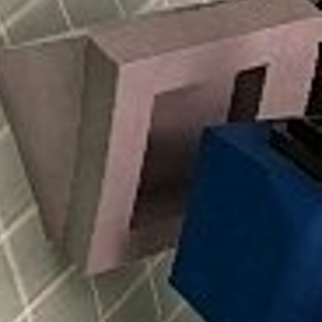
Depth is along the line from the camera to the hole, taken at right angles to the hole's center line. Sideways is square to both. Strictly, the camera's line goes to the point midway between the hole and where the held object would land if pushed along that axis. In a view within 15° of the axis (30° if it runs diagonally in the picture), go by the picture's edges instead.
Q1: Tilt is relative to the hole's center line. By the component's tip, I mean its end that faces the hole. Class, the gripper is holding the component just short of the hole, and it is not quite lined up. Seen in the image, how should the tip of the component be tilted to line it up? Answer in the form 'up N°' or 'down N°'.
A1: up 11°
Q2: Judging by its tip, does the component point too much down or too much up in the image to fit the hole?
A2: down
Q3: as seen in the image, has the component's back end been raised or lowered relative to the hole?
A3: it's been raised.
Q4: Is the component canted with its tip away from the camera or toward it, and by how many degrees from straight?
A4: Tip away from the camera, 5°
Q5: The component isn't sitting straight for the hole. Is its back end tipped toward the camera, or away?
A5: Toward
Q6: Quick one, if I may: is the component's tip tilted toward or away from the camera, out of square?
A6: Away
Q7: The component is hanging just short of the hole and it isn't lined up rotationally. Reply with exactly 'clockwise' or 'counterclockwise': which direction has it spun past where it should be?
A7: clockwise
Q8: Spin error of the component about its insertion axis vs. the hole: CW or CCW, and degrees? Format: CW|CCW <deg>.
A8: CW 10
